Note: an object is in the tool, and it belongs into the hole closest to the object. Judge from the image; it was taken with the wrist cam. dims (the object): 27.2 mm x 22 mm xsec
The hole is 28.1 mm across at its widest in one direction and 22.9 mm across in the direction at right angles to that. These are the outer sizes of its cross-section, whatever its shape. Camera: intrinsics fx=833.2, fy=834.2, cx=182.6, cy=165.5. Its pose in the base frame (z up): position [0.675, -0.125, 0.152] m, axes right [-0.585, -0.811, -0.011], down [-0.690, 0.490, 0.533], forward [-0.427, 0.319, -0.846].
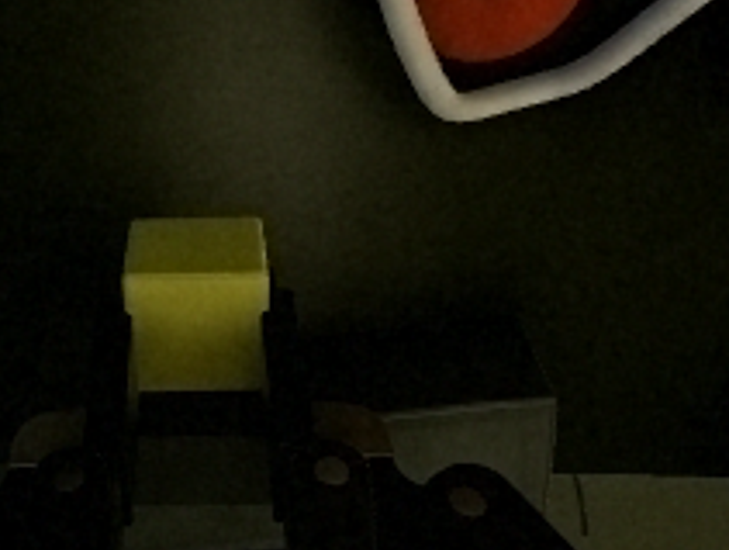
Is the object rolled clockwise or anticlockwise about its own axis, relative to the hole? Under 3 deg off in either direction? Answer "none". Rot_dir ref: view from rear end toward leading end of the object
none

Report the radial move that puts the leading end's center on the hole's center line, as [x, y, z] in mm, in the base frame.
[1.5, 2.3, -7.9]

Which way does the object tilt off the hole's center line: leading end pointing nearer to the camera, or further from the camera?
nearer

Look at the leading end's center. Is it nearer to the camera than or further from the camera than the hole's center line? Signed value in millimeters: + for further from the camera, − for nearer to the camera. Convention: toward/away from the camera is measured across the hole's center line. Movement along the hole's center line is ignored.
-8.0

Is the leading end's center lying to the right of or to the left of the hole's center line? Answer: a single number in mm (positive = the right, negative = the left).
2.4

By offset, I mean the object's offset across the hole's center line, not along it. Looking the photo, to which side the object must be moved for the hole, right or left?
Left

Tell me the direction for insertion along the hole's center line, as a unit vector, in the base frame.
[-0.84, 0.55, 0.00]
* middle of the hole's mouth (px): (188, 353)
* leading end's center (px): (199, 357)
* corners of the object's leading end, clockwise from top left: (138, 326), (261, 323), (268, 392), (131, 395)
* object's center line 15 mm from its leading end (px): (197, 298)
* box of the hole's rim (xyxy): [121, 316, 254, 394]
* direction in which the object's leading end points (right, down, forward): [0.04, 0.89, 0.44]
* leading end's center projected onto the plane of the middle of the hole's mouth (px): (200, 380)
